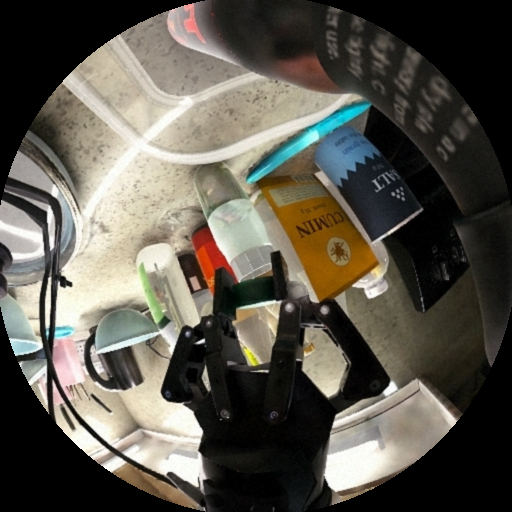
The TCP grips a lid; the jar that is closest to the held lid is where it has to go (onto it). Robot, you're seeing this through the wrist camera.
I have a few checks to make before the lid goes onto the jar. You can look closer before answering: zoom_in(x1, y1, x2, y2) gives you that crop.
zoom_in(190, 220, 290, 320)
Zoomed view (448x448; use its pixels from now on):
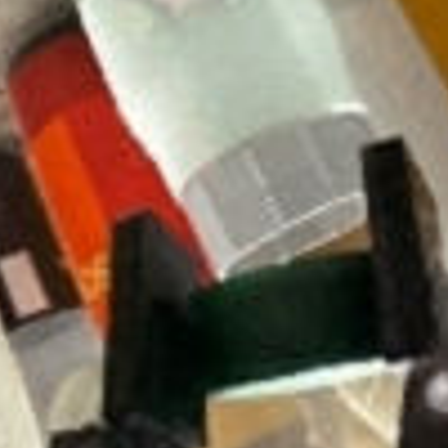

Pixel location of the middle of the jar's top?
(310,233)

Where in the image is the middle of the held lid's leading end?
(301,282)

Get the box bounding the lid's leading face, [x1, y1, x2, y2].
[184, 246, 415, 311]

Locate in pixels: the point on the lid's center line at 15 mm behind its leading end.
(318,364)

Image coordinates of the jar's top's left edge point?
(216,280)

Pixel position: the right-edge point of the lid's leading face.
(416,255)

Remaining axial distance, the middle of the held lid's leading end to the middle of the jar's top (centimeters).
0.6 cm

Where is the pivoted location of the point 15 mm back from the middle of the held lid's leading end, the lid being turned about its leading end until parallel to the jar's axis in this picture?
(339,357)

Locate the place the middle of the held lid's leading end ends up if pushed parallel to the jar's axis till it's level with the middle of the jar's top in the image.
(285,251)

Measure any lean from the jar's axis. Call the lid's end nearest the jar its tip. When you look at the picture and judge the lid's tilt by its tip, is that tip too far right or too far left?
The tip is too far right.

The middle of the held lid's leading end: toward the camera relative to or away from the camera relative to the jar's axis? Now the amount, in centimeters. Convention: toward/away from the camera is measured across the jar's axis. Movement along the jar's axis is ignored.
Unclear from this view: probably between 0.9 cm toward and 1.3 cm away. I'd look again from closer, or from another side.

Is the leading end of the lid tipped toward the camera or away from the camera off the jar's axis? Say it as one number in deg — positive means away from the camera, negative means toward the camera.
6

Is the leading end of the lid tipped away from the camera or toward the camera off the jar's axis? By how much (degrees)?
away, 6°
